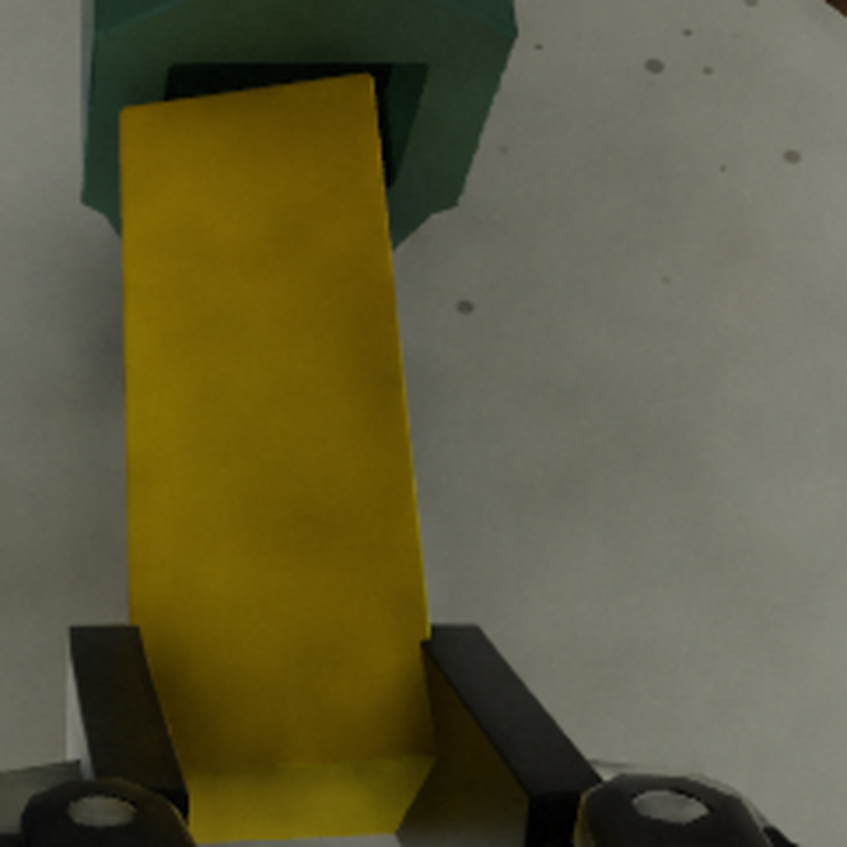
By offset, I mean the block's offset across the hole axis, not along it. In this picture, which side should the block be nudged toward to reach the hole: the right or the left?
It should be nudged toward the right.
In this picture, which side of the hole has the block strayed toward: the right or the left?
It has strayed toward the left.
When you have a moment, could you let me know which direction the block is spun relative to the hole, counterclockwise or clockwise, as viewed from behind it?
Counterclockwise
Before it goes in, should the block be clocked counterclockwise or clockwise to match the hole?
clockwise
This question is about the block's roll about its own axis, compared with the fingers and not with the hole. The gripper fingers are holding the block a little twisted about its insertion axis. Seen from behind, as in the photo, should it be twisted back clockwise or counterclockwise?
Clockwise
